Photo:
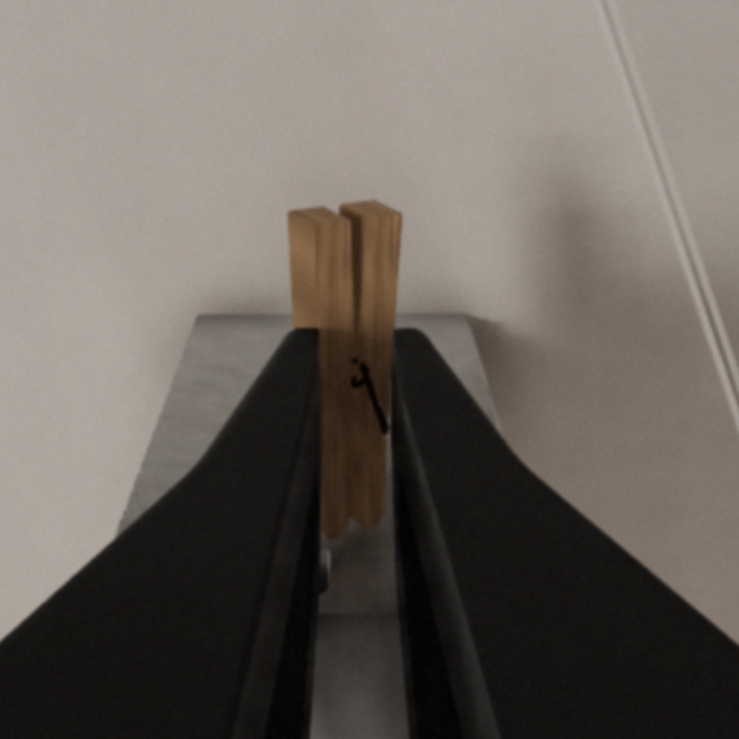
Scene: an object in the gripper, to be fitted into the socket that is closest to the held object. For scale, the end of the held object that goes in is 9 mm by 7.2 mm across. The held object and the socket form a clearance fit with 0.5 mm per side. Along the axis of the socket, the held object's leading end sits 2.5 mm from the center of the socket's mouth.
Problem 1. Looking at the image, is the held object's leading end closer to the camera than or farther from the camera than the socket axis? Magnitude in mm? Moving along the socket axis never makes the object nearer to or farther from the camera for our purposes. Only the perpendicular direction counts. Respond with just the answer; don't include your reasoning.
5.9 mm farther
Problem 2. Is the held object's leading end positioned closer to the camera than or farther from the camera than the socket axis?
Farther
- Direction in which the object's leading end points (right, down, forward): [-0.02, 0.98, 0.21]
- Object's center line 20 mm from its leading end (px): x=343, y=356
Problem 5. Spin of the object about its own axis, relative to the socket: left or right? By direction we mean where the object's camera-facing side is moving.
Right
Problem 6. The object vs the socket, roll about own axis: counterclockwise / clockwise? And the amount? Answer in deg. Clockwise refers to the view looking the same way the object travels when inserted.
28 degrees counterclockwise
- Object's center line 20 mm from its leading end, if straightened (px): x=339, y=356
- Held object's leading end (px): x=340, y=519
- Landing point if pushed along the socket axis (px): x=340, y=538
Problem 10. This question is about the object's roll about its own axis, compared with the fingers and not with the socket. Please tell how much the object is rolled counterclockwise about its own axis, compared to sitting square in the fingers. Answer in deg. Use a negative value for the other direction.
28
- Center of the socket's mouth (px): x=284, y=571
